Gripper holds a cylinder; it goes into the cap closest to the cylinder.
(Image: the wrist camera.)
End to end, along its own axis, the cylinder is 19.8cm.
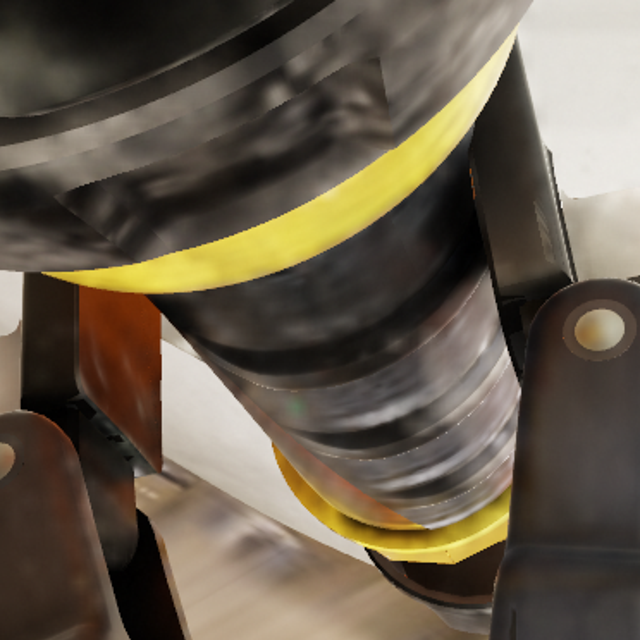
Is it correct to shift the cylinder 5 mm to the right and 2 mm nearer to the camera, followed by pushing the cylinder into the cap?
No. Swing the cylinder's back end 11° further from the camera, pivoting on its leading end. Then make that move, and push it straight in.

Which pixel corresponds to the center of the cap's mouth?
(476, 485)

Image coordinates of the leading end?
(431, 446)

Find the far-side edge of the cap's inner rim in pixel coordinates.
(435, 393)

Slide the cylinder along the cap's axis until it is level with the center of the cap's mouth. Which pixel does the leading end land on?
(449, 485)

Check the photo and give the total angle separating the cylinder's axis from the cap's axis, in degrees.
11
